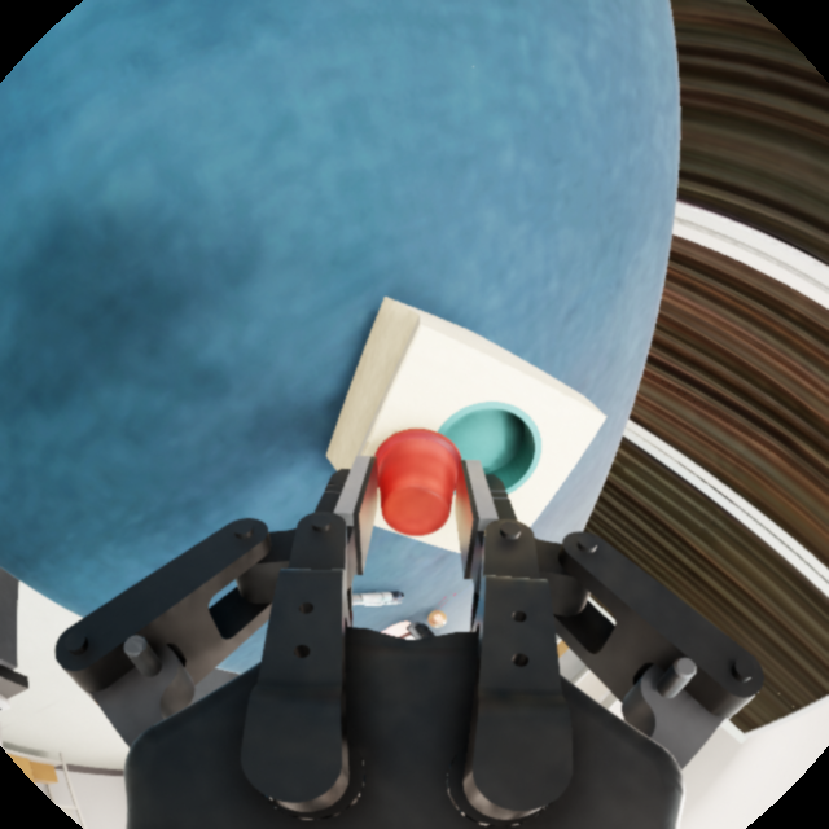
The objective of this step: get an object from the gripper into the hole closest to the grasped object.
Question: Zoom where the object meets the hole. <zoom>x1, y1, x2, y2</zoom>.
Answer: <zoom>250, 200, 610, 560</zoom>
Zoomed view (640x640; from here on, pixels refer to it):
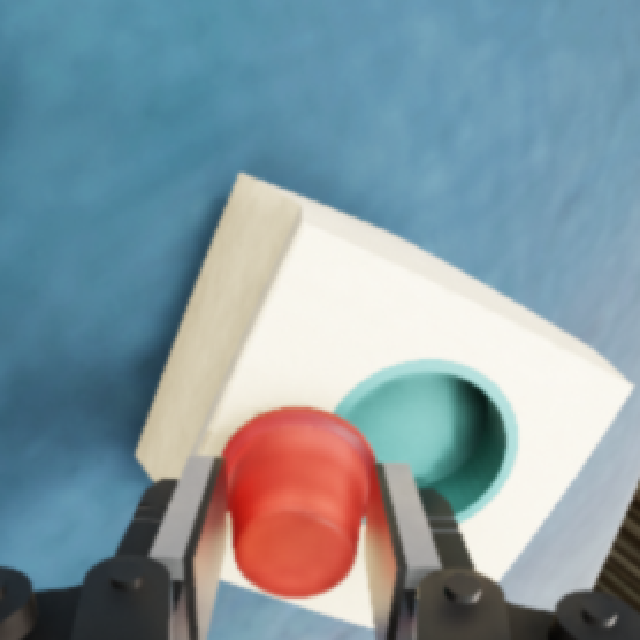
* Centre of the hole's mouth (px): x=421, y=453
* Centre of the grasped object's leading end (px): x=297, y=477
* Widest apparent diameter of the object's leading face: 160 px
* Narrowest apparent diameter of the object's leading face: 133 px
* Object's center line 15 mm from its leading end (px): x=296, y=520
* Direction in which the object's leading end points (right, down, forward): [0.03, -0.42, 0.91]
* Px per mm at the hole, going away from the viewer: 4.0
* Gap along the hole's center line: 2 mm
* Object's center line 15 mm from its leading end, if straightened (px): x=297, y=518
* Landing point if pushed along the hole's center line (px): x=297, y=472
